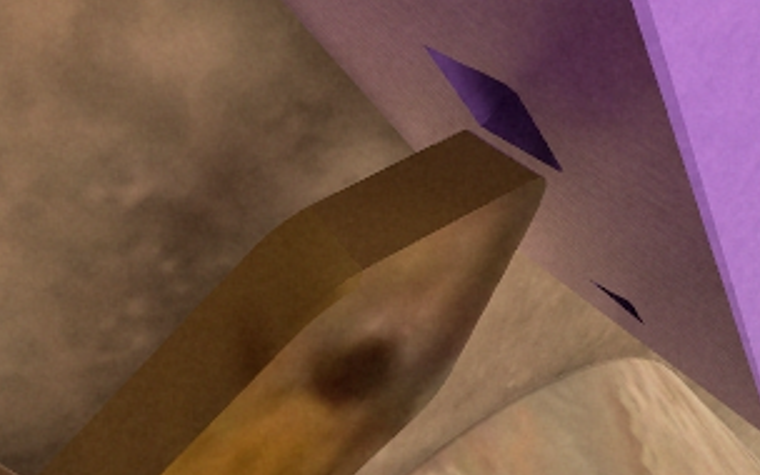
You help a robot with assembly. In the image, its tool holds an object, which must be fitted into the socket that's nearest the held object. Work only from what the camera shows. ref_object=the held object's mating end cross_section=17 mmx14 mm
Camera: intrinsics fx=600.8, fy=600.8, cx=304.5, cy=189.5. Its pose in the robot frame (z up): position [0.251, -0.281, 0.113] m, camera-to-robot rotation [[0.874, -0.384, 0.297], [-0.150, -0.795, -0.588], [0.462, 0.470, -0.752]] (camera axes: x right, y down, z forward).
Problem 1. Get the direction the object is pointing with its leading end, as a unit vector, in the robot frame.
[0.85, 0.52, 0.04]

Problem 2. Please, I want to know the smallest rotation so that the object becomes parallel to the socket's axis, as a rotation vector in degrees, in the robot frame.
[-1, 2, 0]

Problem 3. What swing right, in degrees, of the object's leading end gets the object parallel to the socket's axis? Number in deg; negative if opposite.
-2

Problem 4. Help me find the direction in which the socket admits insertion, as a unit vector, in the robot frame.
[0.85, 0.52, 0.00]
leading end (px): (509, 154)
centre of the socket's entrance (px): (494, 110)
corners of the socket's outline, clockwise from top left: (422, 44), (513, 87), (566, 175), (480, 126)
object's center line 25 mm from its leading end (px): (364, 302)
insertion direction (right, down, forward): [0.67, -0.74, -0.05]
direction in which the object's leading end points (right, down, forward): [0.68, -0.73, -0.08]
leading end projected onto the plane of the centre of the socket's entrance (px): (528, 133)
